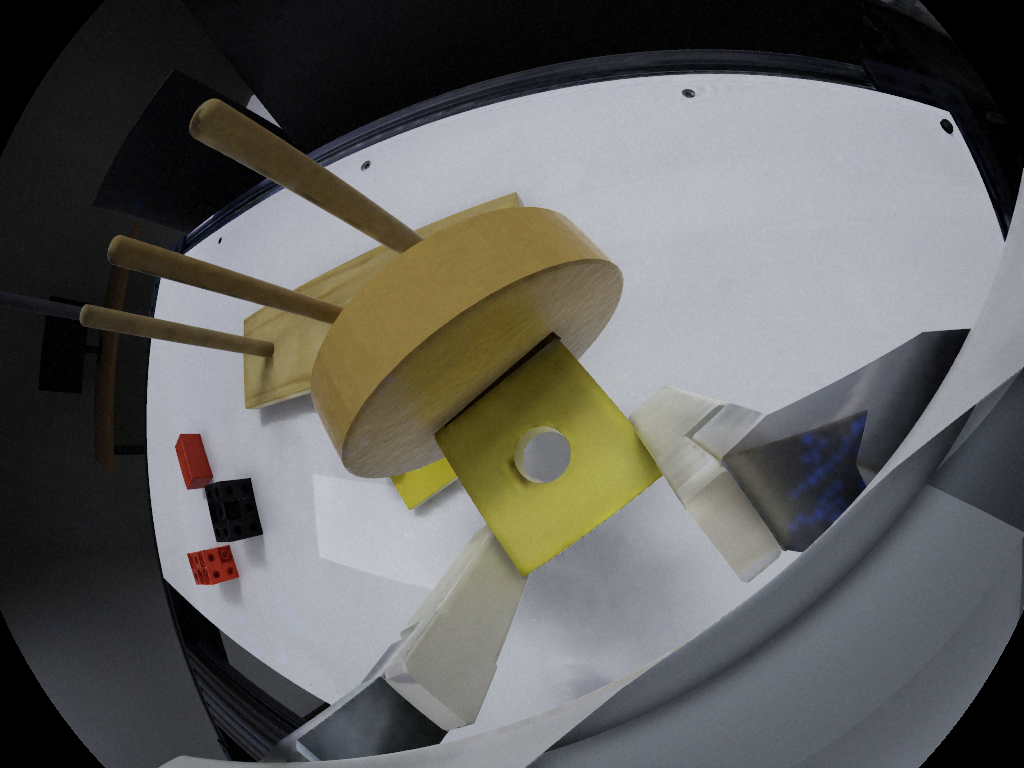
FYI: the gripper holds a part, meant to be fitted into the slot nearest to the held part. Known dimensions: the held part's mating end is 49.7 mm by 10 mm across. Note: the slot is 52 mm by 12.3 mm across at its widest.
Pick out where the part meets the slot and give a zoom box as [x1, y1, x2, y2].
[340, 210, 630, 500]
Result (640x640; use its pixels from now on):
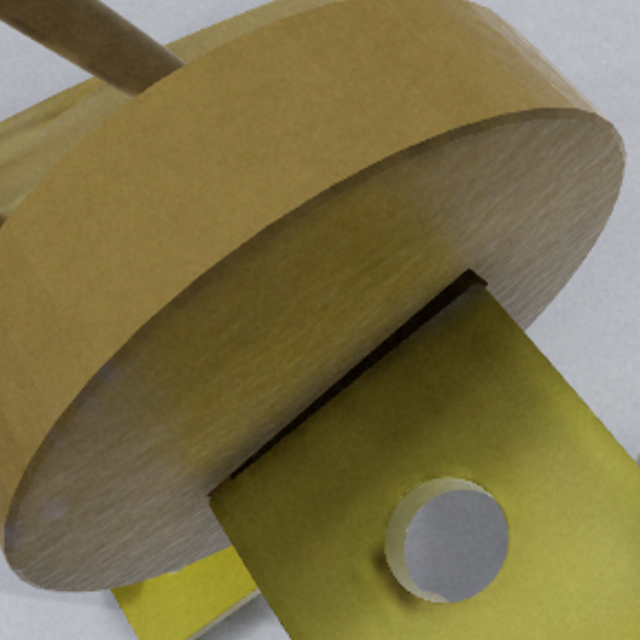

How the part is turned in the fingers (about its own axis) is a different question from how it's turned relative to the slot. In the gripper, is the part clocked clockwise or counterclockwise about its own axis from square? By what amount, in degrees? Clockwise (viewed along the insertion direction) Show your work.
Across its leading end, its midline runs from (221, 507) to (486, 293)
Square in the fingers, that would run from (232, 510) to (480, 285)
So it's rolled about 8° clockwise
Final answer: 8° clockwise

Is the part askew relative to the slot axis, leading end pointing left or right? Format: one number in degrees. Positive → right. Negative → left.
0

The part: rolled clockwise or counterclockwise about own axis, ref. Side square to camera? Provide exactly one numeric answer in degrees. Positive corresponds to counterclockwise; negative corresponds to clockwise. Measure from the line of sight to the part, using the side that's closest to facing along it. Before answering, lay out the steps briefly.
Across its leading end, its midline runs from (221, 507) to (486, 293)
Square to the camera, that would run from (212, 503) to (489, 302)
So it's rolled about 7° counterclockwise
Final answer: +7

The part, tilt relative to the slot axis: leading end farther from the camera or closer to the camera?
farther

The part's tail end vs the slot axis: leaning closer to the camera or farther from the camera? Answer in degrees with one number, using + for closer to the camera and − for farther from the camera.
+10

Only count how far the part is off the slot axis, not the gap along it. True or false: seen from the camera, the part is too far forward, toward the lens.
True

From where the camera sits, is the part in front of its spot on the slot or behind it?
in front

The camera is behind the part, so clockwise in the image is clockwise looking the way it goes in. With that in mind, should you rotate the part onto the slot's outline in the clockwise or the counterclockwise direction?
Rotate it in the counterclockwise direction.

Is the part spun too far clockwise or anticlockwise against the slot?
clockwise

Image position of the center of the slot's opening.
(345, 391)

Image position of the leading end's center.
(350, 402)

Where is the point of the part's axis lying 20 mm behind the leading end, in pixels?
(430, 511)

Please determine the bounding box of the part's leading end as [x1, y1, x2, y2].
[204, 279, 492, 512]

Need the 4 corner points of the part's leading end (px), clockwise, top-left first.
(204, 501), (478, 279), (492, 306), (237, 512)

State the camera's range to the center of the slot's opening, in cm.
12.6 cm

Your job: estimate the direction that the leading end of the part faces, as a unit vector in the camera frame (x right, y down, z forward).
[-0.55, -0.72, 0.42]

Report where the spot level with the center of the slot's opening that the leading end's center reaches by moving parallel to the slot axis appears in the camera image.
(340, 388)

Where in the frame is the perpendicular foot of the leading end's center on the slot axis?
(355, 406)
